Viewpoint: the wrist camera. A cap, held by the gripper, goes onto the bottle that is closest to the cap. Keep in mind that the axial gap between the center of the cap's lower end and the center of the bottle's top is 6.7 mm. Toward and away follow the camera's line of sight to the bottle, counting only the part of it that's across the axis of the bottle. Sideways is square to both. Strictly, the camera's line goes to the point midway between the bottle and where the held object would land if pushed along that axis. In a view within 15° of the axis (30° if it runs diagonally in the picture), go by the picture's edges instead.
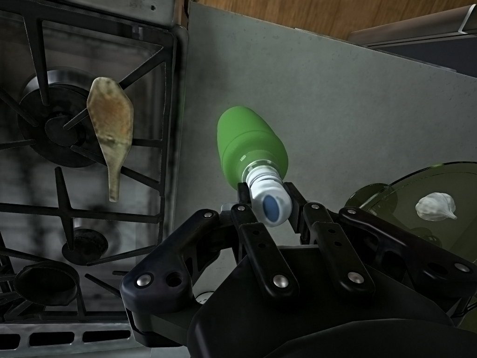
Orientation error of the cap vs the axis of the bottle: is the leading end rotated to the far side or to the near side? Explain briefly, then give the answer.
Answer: If it were straight, the cap would be seen about 35° from end-on
It's seen about 25° from end-on
Its rear end leans 35 - 25 = 10° to the near side, so its leading end points to the far side
=> far side
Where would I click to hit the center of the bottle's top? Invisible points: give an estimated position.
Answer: [268, 192]
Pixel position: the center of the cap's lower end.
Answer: [266, 199]
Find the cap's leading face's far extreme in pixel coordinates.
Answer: [273, 215]
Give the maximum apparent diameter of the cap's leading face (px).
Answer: 41
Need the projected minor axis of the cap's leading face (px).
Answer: 37
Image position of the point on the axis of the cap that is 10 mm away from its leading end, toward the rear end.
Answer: [269, 204]
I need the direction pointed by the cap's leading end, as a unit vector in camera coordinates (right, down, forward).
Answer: [-0.07, -0.30, 0.95]
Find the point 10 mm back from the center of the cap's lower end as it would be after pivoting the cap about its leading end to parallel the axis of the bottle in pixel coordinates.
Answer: [269, 206]
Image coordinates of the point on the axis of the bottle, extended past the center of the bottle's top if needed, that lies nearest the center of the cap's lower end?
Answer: [270, 197]
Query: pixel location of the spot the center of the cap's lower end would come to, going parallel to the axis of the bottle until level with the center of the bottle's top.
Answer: [264, 194]
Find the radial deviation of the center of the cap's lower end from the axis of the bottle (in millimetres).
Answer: 3.1
